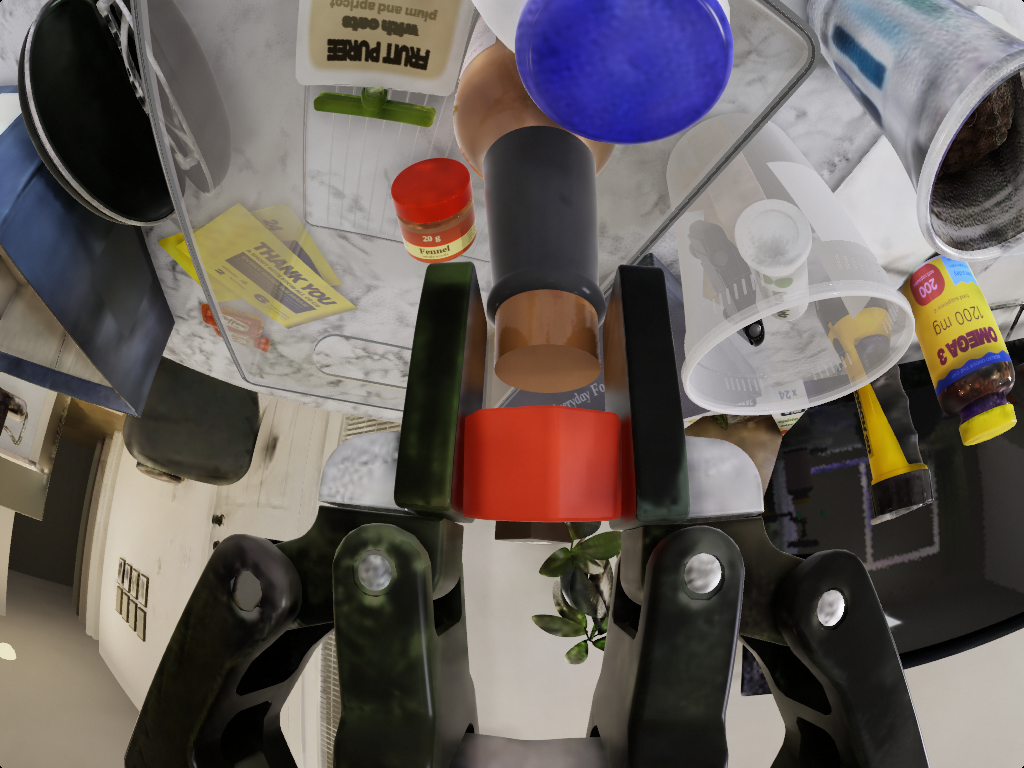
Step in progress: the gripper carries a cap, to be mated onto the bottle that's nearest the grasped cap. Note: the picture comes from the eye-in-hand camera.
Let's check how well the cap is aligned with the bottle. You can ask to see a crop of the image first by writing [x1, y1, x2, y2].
[360, 160, 770, 570]
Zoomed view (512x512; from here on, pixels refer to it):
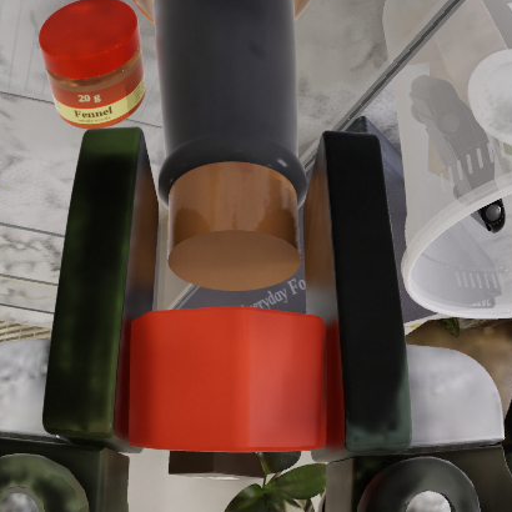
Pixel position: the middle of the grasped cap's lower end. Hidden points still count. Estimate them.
(227, 328)
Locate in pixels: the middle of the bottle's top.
(234, 263)
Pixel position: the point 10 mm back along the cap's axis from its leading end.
(226, 413)
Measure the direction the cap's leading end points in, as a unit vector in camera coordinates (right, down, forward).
[0.02, -0.96, 0.27]
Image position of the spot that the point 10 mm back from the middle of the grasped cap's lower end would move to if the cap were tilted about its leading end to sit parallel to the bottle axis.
(227, 412)
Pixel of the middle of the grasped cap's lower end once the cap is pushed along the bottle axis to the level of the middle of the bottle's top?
(228, 218)
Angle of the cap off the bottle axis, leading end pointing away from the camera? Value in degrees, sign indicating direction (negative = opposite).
-10
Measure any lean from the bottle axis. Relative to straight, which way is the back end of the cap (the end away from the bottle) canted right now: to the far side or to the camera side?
Far side
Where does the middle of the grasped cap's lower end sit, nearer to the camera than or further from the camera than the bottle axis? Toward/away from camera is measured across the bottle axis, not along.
nearer
